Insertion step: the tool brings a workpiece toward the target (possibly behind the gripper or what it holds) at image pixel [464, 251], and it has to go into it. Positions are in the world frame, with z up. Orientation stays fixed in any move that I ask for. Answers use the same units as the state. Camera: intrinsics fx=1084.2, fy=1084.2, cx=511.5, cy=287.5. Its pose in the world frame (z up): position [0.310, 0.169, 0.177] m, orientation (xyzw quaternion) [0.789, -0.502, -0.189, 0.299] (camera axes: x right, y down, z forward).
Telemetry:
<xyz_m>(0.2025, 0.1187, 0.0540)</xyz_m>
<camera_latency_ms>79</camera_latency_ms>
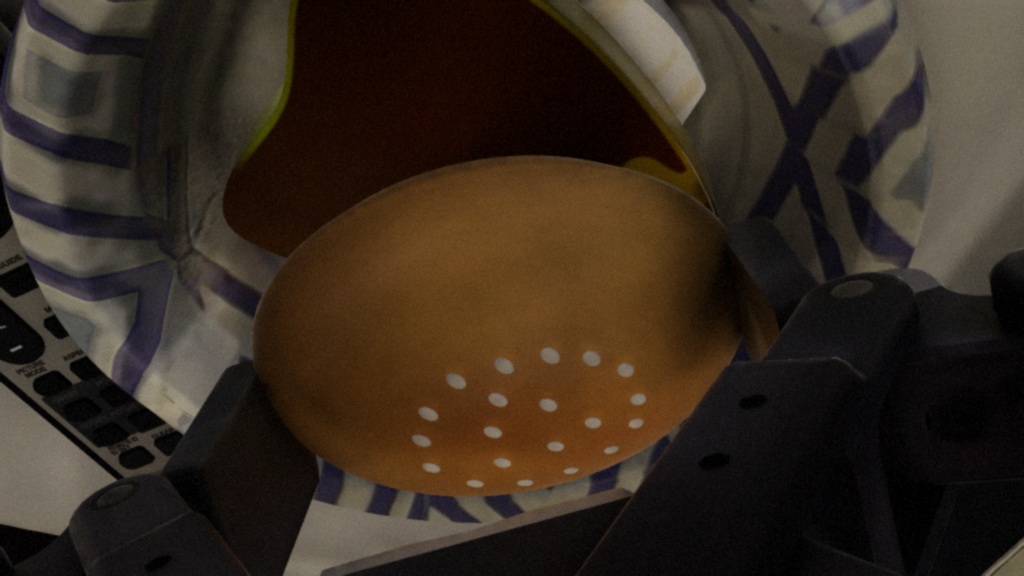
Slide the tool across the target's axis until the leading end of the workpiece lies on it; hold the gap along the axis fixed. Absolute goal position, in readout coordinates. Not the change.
(0.1981, 0.1232, 0.0540)
